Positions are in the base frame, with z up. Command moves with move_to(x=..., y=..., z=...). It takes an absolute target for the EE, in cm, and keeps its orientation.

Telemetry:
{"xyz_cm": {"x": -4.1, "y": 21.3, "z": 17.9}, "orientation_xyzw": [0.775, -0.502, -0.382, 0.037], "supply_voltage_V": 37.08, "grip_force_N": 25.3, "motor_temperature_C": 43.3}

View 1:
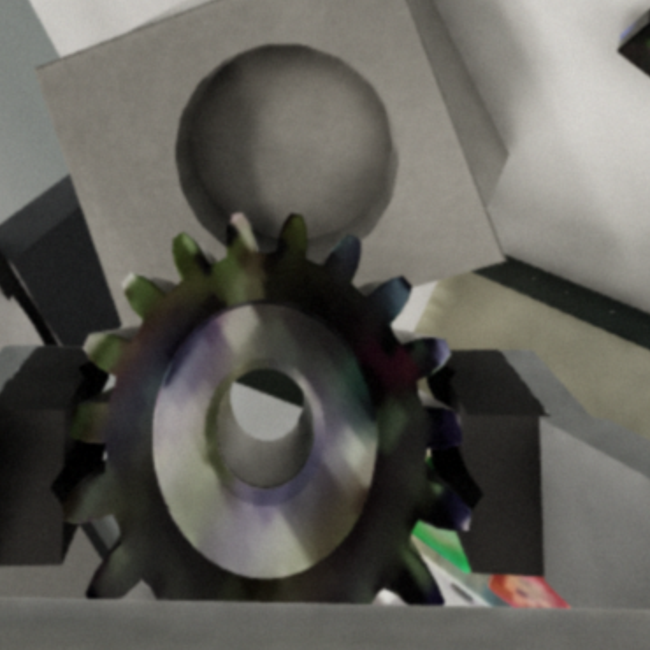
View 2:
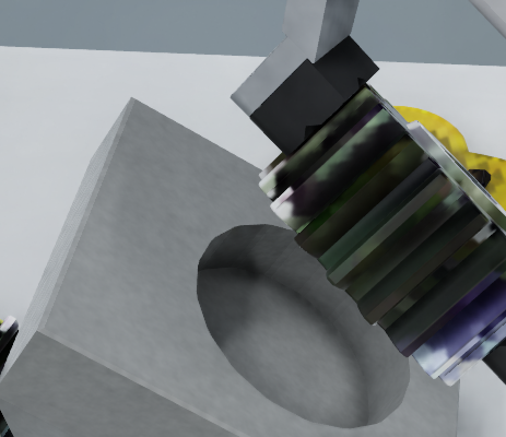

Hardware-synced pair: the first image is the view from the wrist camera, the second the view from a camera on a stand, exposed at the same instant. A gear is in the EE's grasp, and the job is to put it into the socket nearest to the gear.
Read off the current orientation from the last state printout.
[0.775, -0.502, -0.382, 0.037]

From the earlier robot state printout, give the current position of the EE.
{"x": -4.1, "y": 21.3, "z": 17.9}

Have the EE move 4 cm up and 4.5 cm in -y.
move_to(x=-4.1, y=16.8, z=21.9)
